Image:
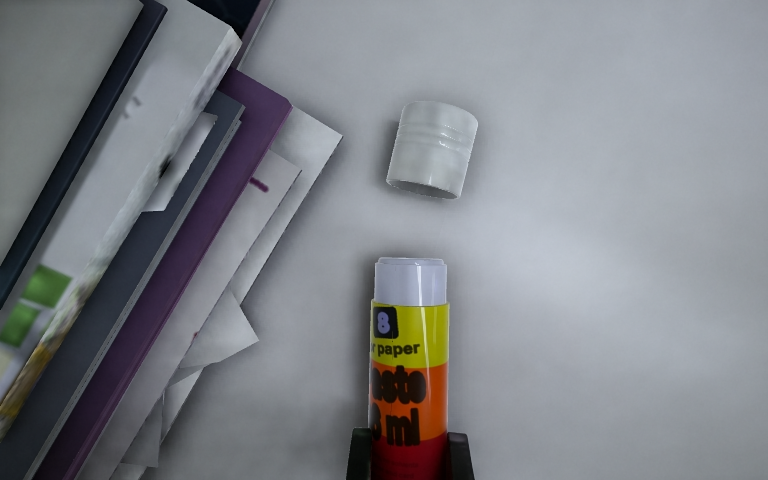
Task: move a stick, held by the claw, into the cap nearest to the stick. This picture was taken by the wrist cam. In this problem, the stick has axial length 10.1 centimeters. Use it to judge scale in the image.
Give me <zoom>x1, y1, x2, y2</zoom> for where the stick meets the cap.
<zoom>170, 40, 610, 480</zoom>
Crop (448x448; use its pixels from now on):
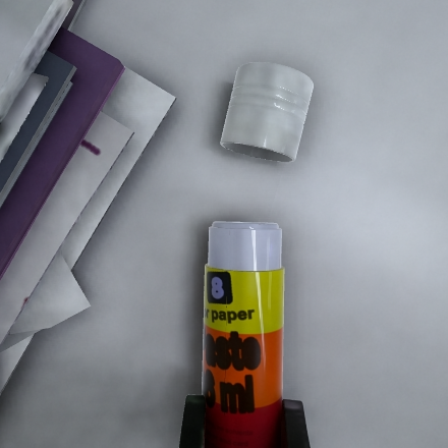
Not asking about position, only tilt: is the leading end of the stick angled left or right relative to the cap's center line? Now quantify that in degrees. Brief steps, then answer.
Leading end at x=245, y=222
50 mm back along its center line: x=242, y=359
If it were straight, that would be at x=213, y=352
The difference has a component of 29.3 px right
At about 2.73 px/mm, that's 29.3 / 2.73 = 10.7 mm
Its tail end leans asin(10.7 / 50) = 12° that way, so its leading end points left
Final answer: left, 12°
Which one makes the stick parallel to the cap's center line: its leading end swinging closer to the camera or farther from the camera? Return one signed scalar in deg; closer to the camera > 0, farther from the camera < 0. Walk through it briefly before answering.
If it were straight, the stick would be seen about 93° from end-on
It's seen about 91° from end-on
Its tail end leans 93 - 91 = 2° closer to the camera, so its leading end points farther from the camera
Final answer: 2
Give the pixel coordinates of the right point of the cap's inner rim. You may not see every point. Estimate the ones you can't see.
x=292, y=160
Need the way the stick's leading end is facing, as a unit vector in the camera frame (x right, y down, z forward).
[0.02, -1.00, 0.04]
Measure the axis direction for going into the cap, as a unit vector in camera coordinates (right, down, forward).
[0.23, -0.97, -0.01]
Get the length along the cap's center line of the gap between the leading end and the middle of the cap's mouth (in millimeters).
26.5 mm
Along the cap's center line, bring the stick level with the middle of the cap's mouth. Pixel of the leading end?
x=261, y=152
